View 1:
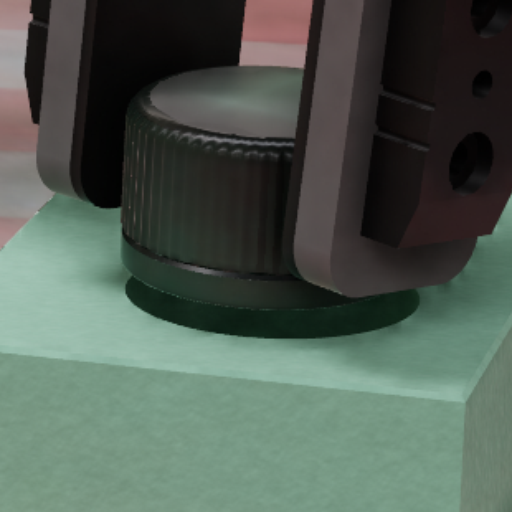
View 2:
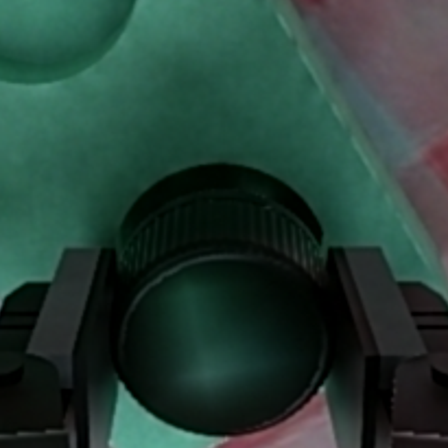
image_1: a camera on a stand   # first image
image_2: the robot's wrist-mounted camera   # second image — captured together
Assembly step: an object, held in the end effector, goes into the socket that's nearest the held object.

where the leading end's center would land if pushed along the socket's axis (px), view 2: (221,274)
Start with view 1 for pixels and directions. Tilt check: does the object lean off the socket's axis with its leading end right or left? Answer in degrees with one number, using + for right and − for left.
-0.4
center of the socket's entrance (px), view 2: (219,263)
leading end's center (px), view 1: (264,264)
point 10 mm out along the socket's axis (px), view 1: (276,200)
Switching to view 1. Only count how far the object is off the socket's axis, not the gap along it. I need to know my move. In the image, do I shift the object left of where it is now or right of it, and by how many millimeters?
Right of it, 1.0 mm
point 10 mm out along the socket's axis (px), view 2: (218,295)
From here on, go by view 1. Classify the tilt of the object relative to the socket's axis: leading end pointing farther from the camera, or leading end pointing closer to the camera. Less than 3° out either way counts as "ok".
ok
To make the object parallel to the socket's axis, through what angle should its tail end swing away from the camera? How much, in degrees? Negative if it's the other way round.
1.5
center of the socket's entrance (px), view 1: (272,293)
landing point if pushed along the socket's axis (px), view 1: (263,297)
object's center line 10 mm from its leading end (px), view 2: (222,320)
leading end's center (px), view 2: (221,285)
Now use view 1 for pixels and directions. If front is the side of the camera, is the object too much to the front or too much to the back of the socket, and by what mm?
Too much to the front, 1.4 mm.
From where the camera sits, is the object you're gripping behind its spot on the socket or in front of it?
In front
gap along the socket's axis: 0.0036 m
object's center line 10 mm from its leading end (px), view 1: (268,171)
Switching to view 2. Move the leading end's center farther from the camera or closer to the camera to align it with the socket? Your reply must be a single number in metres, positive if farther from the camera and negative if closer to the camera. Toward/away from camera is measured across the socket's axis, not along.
-0.0017
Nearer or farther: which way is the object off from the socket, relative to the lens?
Farther
